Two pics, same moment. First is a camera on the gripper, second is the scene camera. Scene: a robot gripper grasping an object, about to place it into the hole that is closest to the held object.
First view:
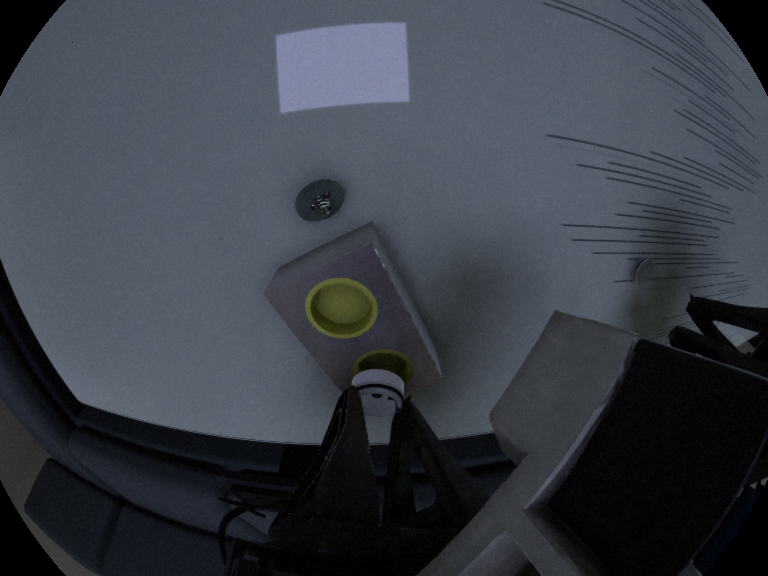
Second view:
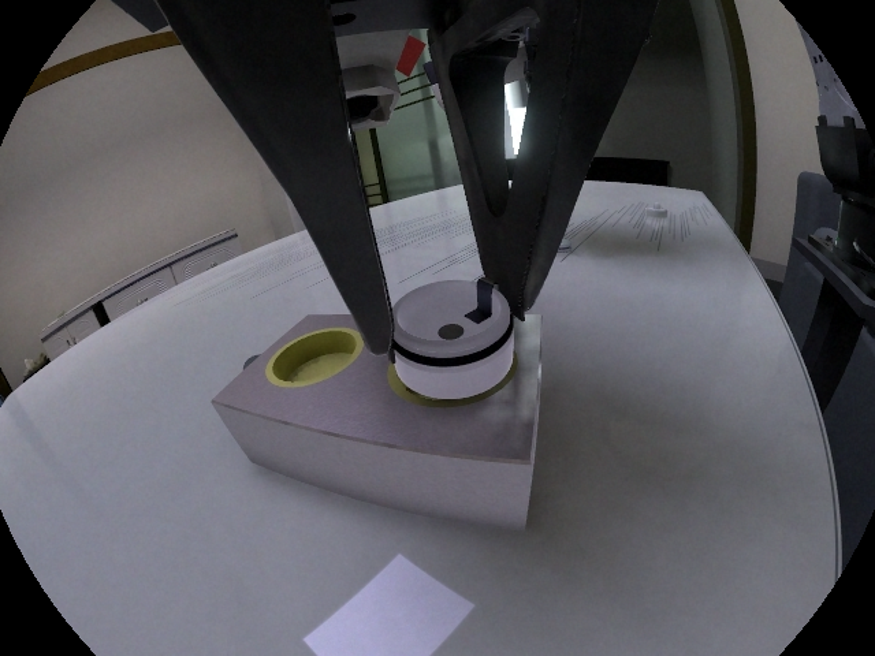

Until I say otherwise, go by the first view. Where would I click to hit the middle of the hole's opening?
[383, 372]
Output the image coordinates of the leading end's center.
[377, 384]
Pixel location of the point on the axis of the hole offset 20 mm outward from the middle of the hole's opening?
[384, 401]
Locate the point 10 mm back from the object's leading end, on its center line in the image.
[376, 400]
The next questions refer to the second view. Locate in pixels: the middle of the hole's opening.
[451, 362]
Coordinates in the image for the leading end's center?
[453, 355]
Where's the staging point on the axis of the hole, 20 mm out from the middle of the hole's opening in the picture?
[440, 288]
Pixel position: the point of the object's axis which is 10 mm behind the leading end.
[449, 320]
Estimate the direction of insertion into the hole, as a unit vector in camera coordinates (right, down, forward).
[0.15, 0.87, 0.47]
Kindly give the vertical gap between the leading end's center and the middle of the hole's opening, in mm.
5.0 mm
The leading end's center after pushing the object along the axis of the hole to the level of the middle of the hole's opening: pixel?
[456, 373]
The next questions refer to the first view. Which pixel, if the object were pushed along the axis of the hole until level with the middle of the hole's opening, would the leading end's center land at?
[377, 377]
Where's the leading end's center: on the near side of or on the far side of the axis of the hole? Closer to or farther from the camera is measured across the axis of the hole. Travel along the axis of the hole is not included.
Far side
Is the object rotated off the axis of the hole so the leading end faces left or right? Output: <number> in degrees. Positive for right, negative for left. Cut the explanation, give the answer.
4
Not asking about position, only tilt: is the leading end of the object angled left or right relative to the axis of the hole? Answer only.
Right
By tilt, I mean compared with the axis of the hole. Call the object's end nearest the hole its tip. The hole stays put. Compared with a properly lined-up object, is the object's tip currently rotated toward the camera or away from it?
The tip is rotated 7° toward the camera.
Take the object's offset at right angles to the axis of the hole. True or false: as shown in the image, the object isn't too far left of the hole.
False
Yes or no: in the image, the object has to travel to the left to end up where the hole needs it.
No
